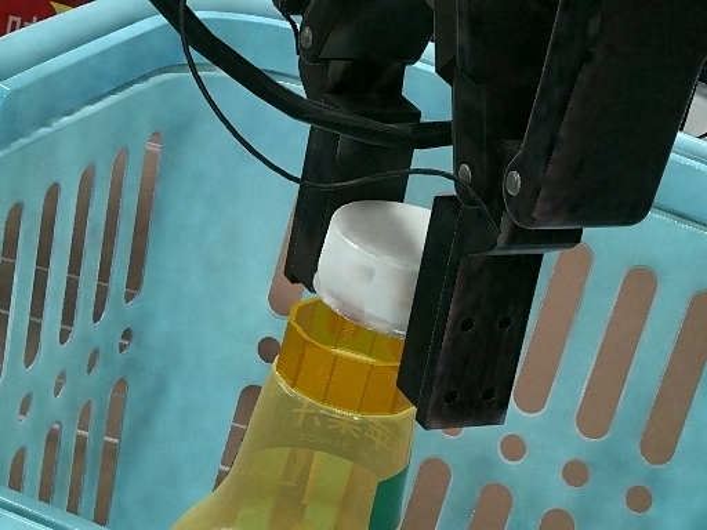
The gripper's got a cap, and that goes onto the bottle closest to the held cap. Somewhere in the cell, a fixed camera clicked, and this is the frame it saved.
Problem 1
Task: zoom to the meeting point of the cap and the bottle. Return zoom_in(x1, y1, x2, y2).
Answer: zoom_in(210, 170, 550, 510)
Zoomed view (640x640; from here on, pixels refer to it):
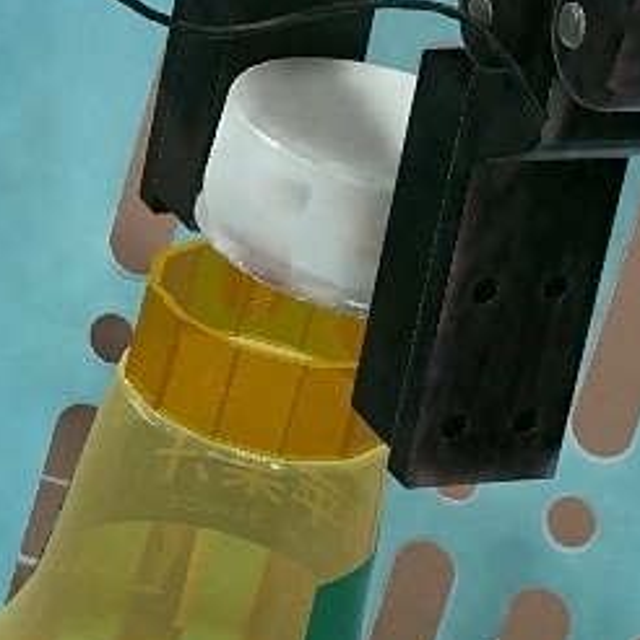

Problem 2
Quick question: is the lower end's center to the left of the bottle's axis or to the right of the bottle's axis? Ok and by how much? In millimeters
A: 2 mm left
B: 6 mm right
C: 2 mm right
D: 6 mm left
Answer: B

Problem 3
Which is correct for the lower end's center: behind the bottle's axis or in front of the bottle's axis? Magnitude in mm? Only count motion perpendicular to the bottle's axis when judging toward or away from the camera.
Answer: 1 mm behind

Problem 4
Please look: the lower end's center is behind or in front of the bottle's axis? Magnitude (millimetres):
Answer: 1 mm behind

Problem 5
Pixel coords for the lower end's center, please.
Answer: [354, 251]

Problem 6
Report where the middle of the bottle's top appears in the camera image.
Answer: [283, 301]

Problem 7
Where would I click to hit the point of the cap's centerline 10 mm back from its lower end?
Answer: [375, 175]

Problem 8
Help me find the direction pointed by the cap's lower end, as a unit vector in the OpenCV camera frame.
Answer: [-0.25, 0.90, 0.37]

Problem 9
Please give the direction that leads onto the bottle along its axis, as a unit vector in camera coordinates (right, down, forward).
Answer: [-0.24, 0.89, 0.38]

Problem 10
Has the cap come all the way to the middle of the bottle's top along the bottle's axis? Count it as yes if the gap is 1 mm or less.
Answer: No

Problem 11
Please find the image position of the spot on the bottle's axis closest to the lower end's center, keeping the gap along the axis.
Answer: [300, 240]

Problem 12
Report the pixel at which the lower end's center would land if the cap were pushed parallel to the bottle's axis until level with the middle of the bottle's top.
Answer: [336, 312]

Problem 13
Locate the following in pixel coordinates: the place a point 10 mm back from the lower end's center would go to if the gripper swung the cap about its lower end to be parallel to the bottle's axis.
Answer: [375, 175]
